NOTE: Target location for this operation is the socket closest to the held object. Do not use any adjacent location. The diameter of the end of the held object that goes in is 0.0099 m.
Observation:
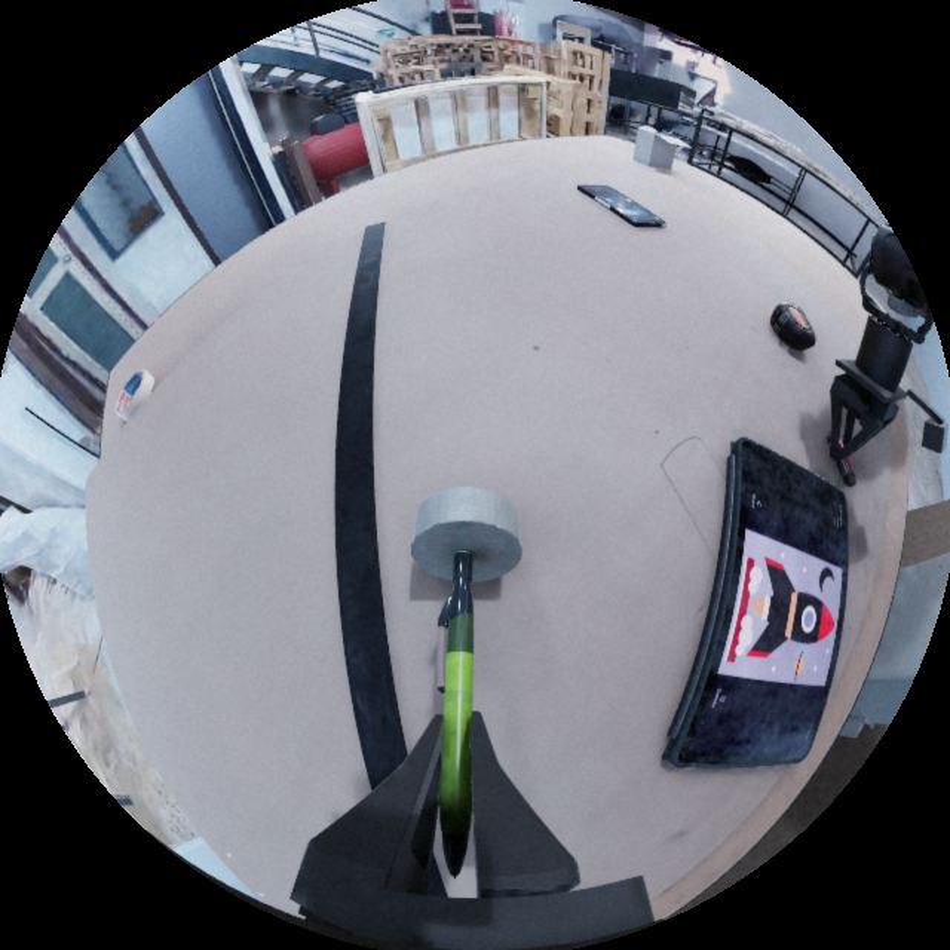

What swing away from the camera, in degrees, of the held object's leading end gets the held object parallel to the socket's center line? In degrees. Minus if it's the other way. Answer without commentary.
1
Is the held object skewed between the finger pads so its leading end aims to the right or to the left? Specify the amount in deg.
0 deg
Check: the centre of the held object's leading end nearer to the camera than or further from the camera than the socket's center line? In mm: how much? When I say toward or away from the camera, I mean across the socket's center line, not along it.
2 mm nearer
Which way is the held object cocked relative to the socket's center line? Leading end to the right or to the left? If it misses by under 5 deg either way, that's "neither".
neither
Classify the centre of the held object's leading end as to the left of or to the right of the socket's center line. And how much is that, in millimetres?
2 mm left
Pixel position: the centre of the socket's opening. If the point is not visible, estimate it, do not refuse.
[466, 555]
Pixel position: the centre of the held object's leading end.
[463, 553]
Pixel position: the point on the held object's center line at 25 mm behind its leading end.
[461, 598]
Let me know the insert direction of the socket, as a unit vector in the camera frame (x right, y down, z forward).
[0.01, -0.68, 0.74]
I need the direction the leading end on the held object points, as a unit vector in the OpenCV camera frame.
[0.01, -0.69, 0.72]
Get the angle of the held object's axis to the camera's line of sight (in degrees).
57
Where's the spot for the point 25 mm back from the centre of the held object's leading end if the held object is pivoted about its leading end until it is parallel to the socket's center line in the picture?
[461, 598]
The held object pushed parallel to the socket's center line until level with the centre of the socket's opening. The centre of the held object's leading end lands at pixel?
[463, 553]
